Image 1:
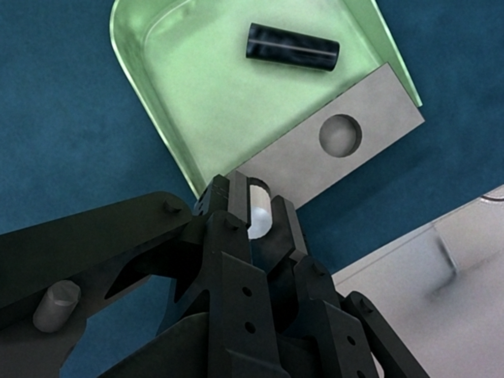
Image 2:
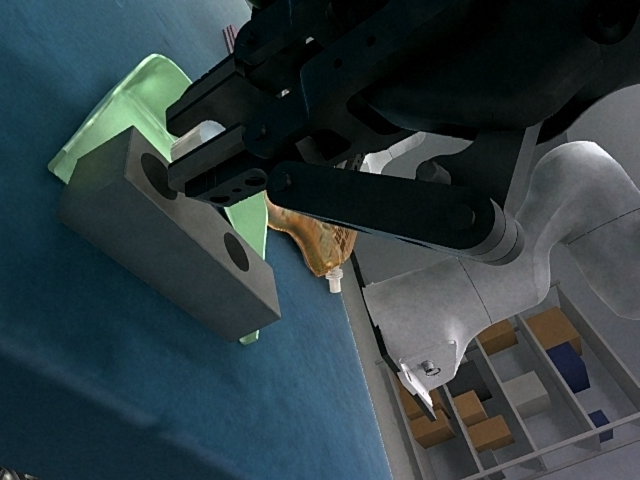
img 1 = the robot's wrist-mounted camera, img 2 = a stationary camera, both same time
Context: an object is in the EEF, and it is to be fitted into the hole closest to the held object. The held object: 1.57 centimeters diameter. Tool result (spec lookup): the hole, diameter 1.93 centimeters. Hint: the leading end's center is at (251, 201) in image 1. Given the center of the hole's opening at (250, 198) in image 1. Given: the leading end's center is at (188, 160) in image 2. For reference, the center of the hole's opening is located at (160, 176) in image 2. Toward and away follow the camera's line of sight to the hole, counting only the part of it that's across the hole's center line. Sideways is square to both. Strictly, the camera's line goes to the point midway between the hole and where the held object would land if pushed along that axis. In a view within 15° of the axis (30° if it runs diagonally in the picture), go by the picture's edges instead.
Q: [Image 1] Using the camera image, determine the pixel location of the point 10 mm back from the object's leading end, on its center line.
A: (251, 214)

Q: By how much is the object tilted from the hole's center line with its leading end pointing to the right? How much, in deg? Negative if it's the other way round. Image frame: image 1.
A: -1

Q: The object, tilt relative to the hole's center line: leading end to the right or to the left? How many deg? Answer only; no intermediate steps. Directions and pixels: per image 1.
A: Left, 1°

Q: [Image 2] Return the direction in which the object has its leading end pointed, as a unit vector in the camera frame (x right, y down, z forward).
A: [-0.78, 0.31, 0.54]

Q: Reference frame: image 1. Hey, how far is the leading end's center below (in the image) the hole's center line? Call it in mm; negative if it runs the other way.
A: -0.6

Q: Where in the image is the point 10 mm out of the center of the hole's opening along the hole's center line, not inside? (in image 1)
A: (250, 201)

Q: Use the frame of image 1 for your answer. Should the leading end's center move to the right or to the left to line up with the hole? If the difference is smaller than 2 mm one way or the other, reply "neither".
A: neither

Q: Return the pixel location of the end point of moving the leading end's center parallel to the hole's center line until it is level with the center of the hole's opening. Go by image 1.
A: (251, 197)

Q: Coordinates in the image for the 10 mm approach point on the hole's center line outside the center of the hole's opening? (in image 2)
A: (182, 163)

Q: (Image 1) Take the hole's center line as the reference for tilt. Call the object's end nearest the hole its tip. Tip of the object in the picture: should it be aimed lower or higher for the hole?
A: lower

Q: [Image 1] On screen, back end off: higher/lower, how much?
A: Lower, 23°

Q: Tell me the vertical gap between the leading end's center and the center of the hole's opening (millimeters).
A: 12.3 mm

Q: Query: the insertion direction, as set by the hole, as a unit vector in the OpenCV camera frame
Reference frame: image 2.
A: [-0.87, 0.45, 0.18]

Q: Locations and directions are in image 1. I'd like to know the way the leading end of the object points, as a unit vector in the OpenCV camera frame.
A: [-0.01, -0.49, 0.87]

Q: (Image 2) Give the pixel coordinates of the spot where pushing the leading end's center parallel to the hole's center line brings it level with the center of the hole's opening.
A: (161, 176)
